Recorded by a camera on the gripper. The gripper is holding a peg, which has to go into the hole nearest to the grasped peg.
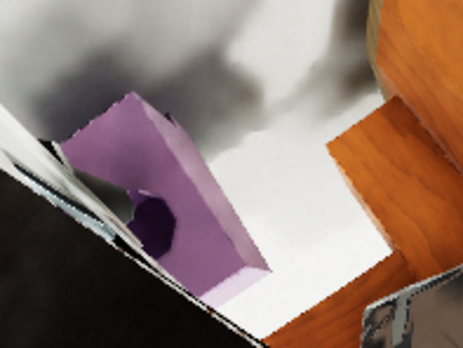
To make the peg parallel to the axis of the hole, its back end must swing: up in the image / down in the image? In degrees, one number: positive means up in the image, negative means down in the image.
0

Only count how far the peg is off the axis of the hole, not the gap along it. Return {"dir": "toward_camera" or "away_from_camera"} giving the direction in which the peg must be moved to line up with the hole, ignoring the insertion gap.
{"dir": "toward_camera"}

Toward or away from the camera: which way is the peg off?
Away from the camera

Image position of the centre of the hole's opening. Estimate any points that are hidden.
[138, 227]

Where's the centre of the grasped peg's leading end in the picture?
[121, 210]

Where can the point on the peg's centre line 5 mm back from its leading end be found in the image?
[109, 206]

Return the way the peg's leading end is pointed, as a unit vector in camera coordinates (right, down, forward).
[0.45, 0.12, 0.89]

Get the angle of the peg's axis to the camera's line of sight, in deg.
25°

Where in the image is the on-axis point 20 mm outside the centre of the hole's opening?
[99, 217]

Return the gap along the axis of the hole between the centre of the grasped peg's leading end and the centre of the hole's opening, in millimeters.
2.1 mm

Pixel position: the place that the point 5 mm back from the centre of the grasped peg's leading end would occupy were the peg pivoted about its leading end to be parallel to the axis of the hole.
[112, 207]

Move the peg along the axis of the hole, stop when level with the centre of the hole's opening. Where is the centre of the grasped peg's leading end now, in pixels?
[125, 212]
